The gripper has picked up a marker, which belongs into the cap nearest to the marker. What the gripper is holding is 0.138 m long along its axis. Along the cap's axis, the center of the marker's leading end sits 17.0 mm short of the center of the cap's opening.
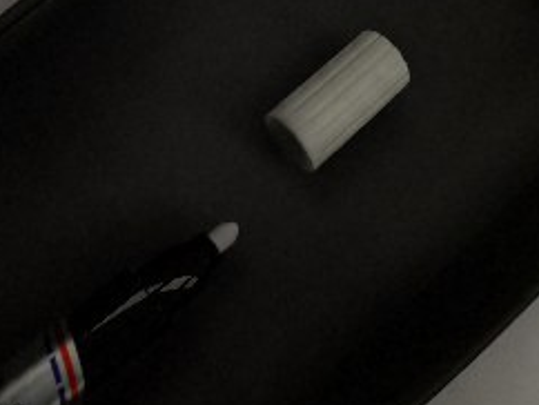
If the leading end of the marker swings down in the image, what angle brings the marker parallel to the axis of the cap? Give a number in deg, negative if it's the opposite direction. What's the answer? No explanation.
0.3
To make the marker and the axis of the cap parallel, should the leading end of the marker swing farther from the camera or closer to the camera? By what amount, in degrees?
0.6° farther
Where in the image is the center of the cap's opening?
[287, 144]
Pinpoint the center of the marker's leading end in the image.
[237, 224]
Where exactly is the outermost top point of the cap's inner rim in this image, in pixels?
[267, 120]
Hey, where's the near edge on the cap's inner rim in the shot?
[294, 138]
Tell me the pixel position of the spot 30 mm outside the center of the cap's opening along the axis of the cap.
[167, 246]
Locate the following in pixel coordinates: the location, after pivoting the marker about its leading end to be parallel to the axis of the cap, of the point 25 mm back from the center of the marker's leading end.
[134, 309]
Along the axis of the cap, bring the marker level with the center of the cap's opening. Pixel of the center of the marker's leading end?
[303, 167]
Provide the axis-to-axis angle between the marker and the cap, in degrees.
0.7
